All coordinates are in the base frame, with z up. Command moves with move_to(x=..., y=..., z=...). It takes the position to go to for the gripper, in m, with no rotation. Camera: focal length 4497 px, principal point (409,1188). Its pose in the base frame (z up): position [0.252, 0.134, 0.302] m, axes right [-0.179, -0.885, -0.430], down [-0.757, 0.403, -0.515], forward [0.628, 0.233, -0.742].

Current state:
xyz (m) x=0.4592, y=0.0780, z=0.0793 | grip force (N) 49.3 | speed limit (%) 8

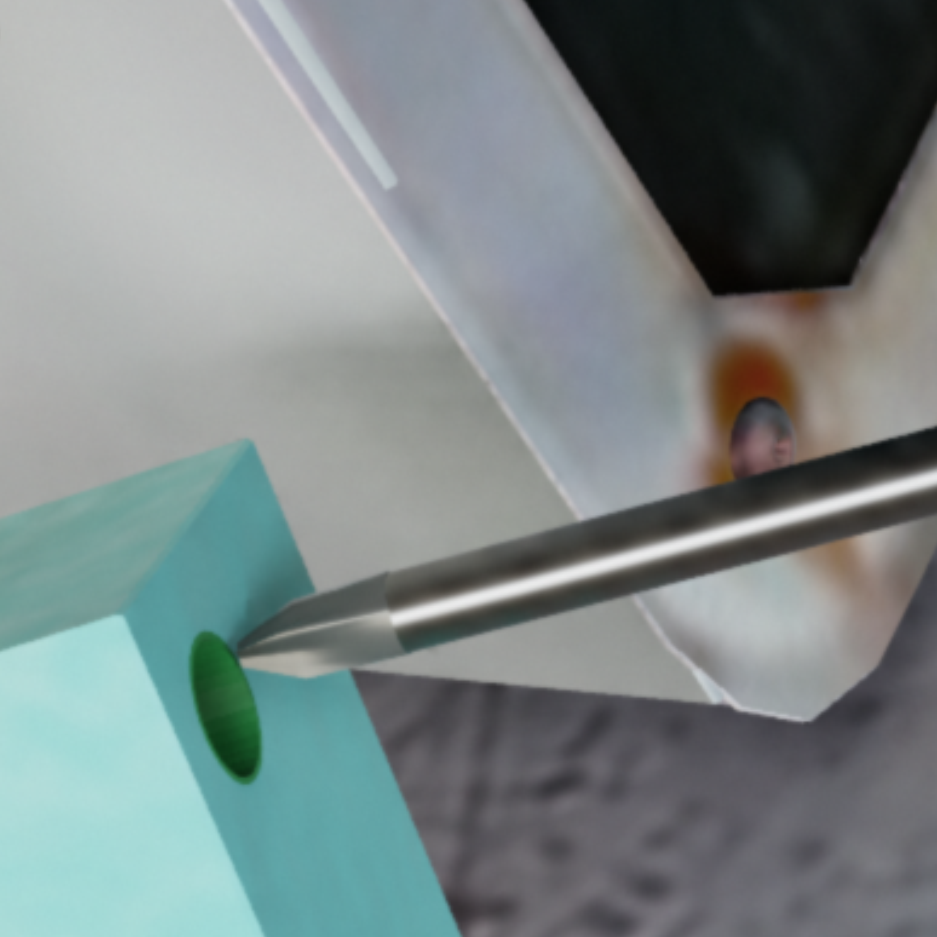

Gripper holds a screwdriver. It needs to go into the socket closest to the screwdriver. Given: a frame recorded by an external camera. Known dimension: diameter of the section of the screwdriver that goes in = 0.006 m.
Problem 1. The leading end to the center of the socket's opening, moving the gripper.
move_to(x=0.4553, y=0.0800, z=0.0789)
